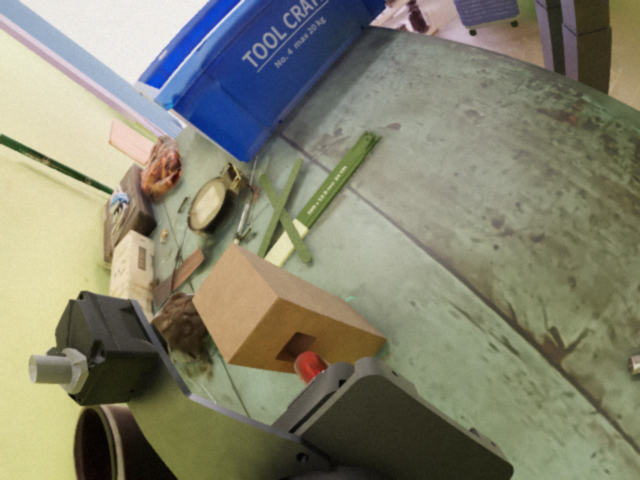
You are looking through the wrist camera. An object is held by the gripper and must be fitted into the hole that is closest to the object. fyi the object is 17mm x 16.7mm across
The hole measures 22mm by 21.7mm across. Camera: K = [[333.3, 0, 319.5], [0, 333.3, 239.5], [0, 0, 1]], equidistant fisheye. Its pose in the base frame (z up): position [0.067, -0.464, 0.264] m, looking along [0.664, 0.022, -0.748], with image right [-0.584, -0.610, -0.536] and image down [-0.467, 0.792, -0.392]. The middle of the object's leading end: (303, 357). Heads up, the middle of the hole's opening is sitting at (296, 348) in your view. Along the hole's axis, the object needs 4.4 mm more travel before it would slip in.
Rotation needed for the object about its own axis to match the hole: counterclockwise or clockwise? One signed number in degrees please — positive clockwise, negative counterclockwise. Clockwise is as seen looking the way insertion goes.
-11.9
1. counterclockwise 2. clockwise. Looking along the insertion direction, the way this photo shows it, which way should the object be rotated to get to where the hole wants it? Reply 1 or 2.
1
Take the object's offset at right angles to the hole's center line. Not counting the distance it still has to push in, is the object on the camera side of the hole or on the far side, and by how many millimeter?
On the far side, 6.5 mm.
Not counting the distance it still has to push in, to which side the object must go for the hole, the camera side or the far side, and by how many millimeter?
To the camera side, 6.5 mm.
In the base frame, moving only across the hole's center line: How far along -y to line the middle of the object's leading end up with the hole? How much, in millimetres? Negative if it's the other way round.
2.7
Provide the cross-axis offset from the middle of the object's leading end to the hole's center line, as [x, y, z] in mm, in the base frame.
[0.0, -2.7, 5.9]
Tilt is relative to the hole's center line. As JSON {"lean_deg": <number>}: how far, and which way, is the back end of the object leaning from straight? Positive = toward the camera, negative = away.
{"lean_deg": -8.7}
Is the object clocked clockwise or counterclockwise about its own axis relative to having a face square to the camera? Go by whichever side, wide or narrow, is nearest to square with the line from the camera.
Counterclockwise
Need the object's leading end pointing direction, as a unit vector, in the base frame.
[0.99, -0.04, 0.15]
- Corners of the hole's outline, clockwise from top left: (296, 331), (317, 337), (296, 363), (274, 359)
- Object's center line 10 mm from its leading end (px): (313, 369)
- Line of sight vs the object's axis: 69.4°
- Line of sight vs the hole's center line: 58.7°
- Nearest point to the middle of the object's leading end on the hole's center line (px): (300, 353)
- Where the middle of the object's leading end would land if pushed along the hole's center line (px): (299, 352)
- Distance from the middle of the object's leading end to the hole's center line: 6.5 mm
